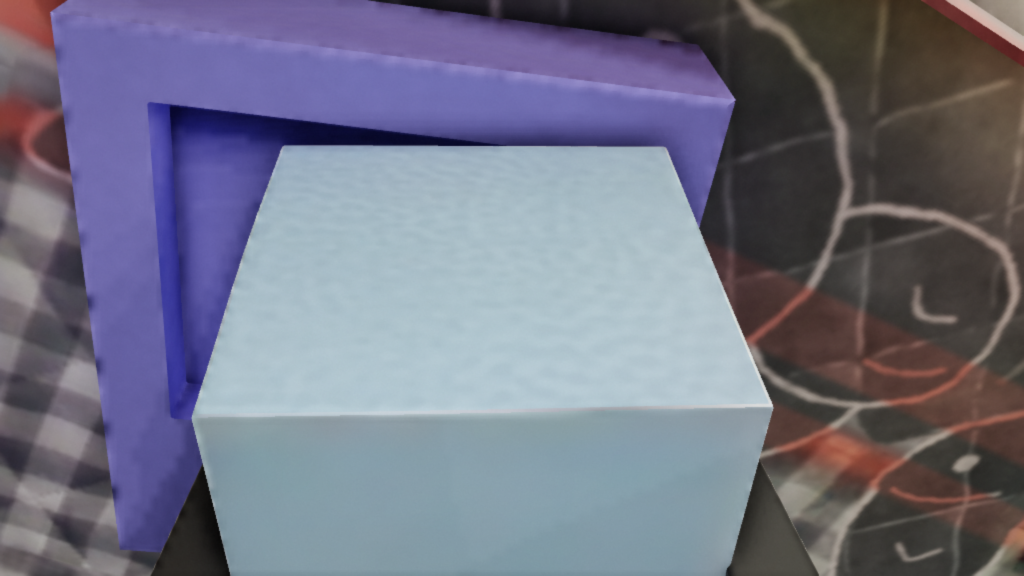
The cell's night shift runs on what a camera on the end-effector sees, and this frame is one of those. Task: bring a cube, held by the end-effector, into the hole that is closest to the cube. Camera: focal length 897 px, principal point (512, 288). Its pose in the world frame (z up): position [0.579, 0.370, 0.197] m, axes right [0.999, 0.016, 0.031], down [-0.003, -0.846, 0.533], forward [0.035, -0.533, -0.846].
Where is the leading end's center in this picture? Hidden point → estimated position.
(475, 302)

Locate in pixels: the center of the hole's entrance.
(343, 295)

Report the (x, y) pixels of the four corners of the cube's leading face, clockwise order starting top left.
(281, 144), (667, 144), (627, 425), (319, 430)

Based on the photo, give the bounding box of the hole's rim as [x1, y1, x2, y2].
[146, 101, 549, 446]

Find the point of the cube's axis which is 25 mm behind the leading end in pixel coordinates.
(478, 401)

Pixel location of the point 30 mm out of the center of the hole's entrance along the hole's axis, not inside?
(317, 404)

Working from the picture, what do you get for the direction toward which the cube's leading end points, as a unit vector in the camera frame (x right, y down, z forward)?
[-0.05, -0.58, 0.81]

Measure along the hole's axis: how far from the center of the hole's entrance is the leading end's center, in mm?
4 mm

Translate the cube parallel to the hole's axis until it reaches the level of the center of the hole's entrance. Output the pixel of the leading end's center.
(475, 289)

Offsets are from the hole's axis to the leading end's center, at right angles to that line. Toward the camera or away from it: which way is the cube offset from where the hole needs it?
Toward

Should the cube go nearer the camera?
No

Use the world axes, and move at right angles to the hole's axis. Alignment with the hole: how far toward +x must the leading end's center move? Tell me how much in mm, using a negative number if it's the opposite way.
-23

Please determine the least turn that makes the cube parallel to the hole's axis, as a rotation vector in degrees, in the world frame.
[-4, -1, 0]

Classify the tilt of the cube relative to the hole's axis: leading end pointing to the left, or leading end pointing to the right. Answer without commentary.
Left

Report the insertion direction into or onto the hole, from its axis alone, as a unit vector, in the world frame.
[0.00, 0.00, -1.00]

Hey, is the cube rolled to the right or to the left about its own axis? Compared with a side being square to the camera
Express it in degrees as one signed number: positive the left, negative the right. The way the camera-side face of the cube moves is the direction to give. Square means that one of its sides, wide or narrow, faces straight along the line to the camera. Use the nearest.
-1.7

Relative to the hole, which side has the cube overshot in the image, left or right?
Right

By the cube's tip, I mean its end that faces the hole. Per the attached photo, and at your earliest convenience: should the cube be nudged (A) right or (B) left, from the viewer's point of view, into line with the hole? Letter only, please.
B

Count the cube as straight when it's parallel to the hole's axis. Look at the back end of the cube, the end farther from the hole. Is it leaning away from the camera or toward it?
Away

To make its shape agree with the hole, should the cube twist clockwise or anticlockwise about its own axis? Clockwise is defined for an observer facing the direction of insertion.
Clockwise

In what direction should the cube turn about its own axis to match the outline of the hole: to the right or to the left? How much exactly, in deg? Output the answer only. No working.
6.6° right

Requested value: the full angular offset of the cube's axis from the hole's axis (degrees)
3.7
